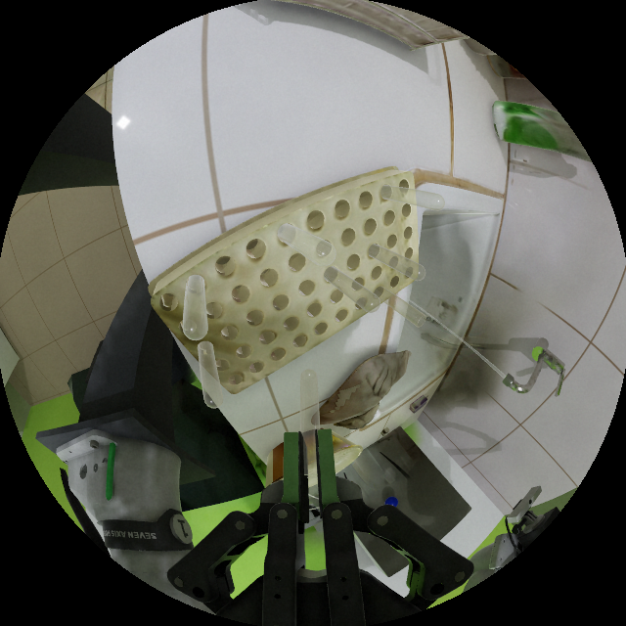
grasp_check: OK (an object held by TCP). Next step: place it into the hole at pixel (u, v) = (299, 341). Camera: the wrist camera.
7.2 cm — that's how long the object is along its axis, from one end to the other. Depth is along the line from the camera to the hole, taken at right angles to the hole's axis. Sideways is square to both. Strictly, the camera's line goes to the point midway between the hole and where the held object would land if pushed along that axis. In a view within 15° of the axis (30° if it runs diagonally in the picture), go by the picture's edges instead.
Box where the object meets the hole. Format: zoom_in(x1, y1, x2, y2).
zoom_in(260, 290, 380, 410)
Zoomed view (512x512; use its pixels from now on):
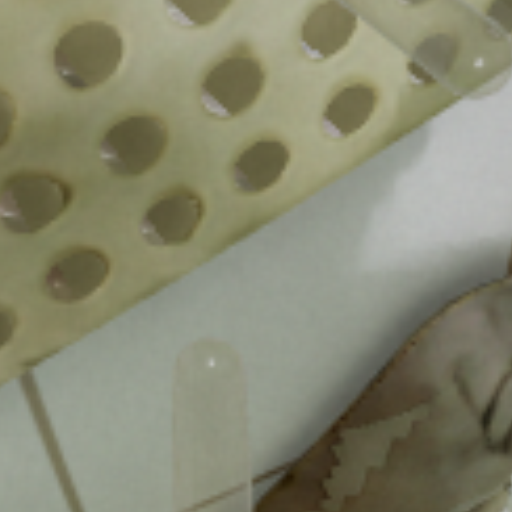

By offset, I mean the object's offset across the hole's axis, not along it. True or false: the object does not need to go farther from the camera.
False

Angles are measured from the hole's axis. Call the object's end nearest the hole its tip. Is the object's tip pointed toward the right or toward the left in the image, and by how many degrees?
Toward the right, 24°

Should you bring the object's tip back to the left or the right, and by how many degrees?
The left, 24°
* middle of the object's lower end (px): (209, 344)
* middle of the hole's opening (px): (169, 221)
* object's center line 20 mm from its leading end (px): (211, 449)
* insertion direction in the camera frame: [-0.45, -0.50, 0.74]
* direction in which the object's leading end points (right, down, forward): [-0.03, -0.60, 0.80]
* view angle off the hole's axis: 46°
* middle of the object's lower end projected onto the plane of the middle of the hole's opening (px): (125, 215)
